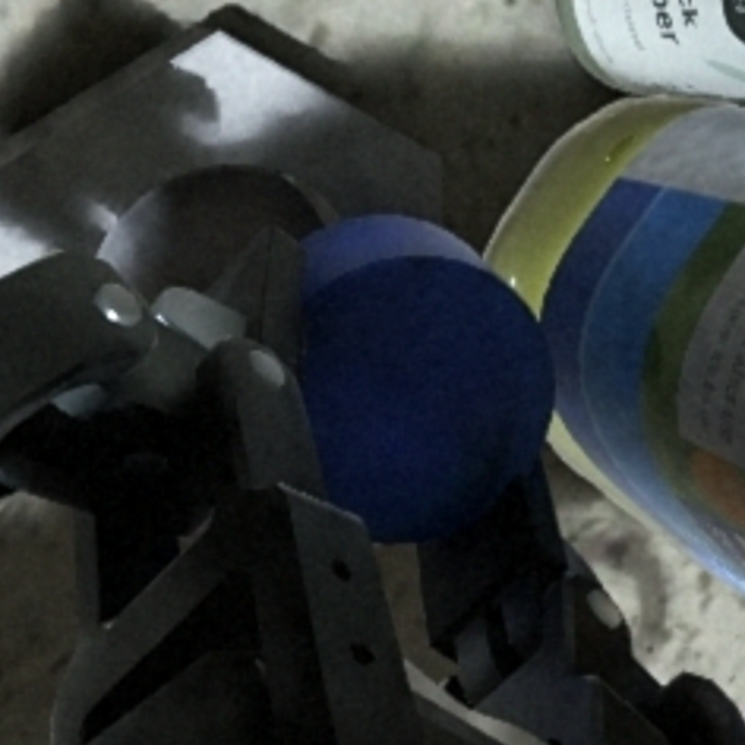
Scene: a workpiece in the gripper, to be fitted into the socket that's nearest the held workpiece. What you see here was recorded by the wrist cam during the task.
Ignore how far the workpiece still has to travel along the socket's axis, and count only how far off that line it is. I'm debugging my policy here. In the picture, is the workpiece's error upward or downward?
Downward
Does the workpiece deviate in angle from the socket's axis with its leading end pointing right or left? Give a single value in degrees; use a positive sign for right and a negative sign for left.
+13
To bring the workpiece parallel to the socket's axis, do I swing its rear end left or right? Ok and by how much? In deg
Right, 13°
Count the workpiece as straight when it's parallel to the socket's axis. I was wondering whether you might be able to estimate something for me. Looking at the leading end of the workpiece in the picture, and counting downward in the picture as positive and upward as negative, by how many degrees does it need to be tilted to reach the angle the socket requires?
+3°
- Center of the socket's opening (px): (231, 307)
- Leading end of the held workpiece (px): (375, 344)
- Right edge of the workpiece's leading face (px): (505, 335)
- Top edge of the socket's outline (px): (225, 164)
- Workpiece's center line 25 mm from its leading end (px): (410, 405)
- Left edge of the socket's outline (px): (81, 325)
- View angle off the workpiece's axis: 23°
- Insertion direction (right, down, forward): [-0.47, -0.16, 0.87]
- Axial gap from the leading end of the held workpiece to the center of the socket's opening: 19 mm
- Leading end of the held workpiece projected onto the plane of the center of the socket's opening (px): (331, 316)
